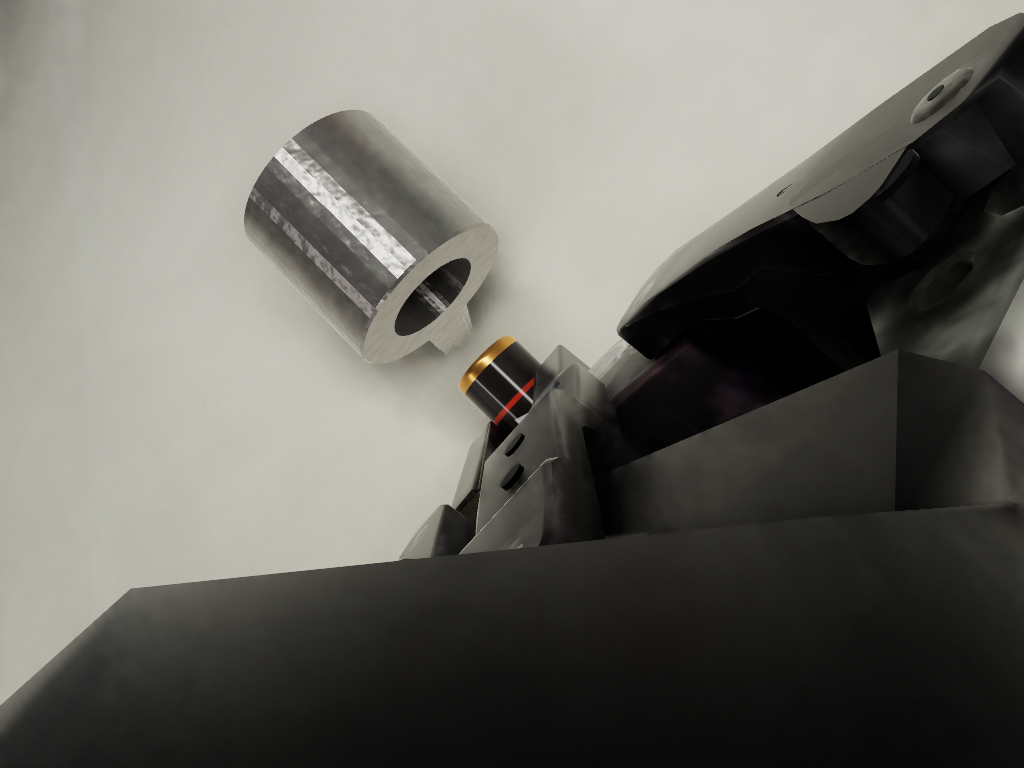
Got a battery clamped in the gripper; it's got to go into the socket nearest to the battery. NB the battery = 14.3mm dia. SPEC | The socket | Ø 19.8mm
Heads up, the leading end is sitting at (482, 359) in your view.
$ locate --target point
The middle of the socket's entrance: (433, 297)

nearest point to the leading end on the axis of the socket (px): (491, 354)
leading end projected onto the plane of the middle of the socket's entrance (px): (423, 302)
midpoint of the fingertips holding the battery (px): (556, 433)

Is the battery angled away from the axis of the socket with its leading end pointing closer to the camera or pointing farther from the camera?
closer

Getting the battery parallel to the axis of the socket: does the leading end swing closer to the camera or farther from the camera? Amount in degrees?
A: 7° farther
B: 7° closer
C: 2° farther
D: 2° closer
A
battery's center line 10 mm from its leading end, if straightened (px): (520, 397)
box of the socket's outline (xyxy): [394, 258, 470, 336]

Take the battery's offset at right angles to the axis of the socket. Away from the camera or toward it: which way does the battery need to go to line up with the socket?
away

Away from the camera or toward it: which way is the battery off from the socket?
toward
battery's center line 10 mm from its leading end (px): (521, 397)
